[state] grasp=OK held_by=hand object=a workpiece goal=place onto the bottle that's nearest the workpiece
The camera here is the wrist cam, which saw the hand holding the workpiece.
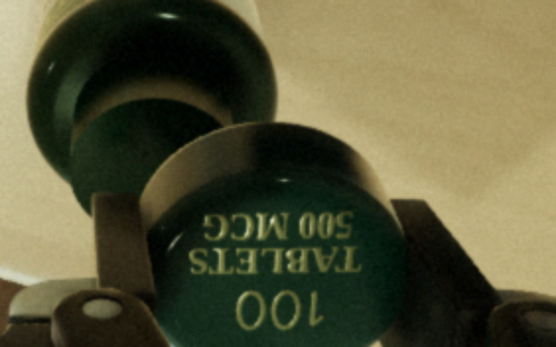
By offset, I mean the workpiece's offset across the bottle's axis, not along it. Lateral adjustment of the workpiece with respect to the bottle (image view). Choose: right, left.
Left

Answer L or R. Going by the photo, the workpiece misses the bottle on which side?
R

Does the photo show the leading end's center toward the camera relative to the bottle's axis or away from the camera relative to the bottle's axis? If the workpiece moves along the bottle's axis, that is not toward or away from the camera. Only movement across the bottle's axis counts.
toward

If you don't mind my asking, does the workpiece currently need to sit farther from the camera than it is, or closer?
farther

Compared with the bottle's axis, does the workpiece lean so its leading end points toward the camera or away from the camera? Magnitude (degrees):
toward, 1°

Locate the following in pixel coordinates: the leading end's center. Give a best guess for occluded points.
(259, 226)

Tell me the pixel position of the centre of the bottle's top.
(153, 172)

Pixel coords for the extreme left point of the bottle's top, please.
(69, 181)

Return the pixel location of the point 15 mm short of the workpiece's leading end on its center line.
(271, 287)

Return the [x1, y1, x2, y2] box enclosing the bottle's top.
[69, 97, 240, 240]

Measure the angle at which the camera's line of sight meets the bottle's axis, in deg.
33°

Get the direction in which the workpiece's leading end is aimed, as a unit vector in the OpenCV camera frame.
[0.08, -0.52, 0.85]

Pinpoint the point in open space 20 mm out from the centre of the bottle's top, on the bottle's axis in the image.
(156, 237)

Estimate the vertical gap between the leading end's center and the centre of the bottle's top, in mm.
24.0 mm

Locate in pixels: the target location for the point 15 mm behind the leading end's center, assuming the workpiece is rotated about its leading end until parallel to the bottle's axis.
(271, 287)

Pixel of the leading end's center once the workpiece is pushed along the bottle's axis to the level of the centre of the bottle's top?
(244, 147)

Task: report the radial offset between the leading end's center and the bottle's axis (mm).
16.7 mm
